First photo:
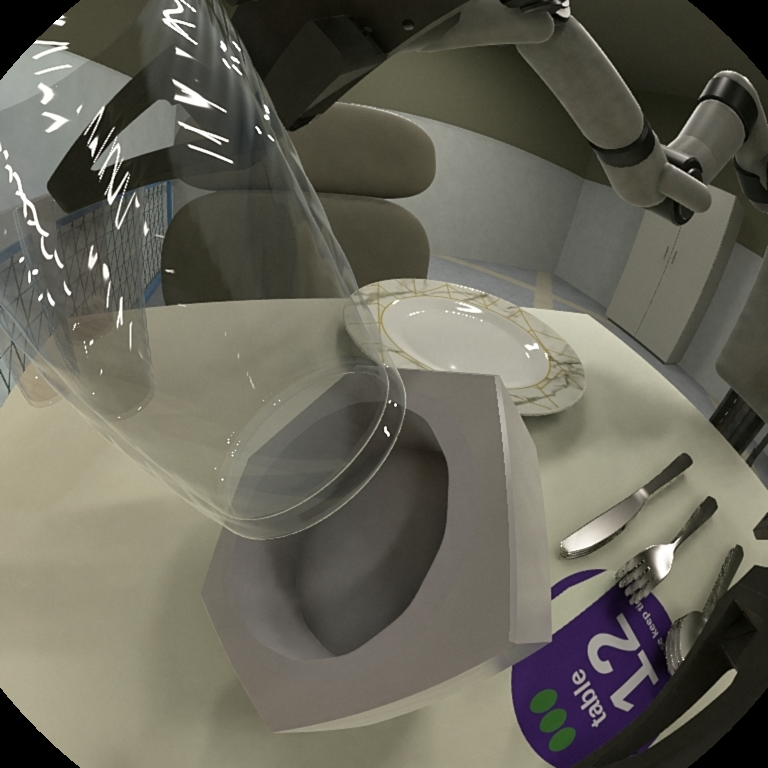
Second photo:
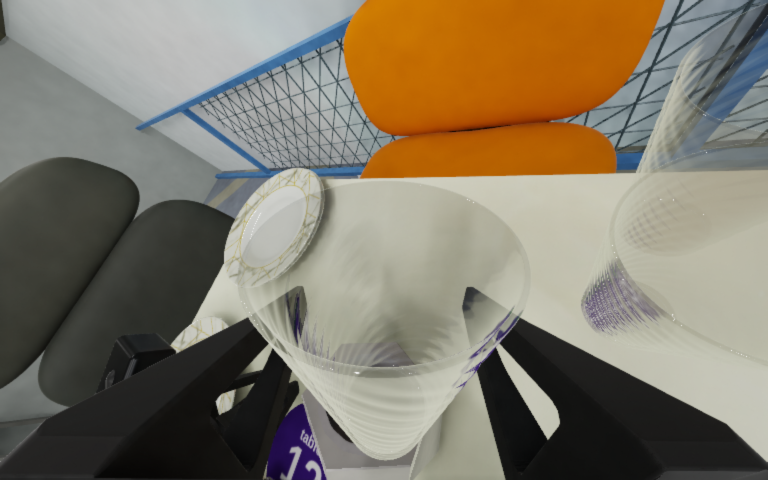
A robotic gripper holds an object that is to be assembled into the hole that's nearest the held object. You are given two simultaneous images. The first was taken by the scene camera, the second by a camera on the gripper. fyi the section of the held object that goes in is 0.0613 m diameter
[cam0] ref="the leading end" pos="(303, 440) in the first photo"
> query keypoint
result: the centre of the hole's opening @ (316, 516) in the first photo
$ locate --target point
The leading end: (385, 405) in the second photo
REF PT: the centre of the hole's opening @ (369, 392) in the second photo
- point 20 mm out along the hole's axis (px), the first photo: (247, 473)
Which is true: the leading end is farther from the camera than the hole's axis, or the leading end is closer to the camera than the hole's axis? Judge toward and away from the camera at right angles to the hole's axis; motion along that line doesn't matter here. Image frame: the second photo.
closer
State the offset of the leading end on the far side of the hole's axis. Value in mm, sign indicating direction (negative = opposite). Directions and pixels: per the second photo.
-13.2
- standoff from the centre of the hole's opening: 7.3 mm
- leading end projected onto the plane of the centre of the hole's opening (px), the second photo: (385, 411)
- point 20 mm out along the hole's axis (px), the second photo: (368, 376)
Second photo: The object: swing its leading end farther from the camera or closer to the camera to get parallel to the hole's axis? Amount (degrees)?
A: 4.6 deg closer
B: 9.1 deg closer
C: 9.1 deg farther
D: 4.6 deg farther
B
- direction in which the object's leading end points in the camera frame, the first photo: [0.46, 0.73, 0.50]
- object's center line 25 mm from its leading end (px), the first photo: (239, 364)
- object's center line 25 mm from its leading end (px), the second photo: (385, 391)
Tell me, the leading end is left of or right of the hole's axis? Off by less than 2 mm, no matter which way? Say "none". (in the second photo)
right
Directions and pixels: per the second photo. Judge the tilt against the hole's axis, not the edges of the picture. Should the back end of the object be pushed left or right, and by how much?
Right, 1.5°
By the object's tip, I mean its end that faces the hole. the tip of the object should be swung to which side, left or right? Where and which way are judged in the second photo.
left
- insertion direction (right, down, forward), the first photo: [0.57, 0.62, 0.54]
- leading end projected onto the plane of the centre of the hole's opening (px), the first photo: (322, 455)
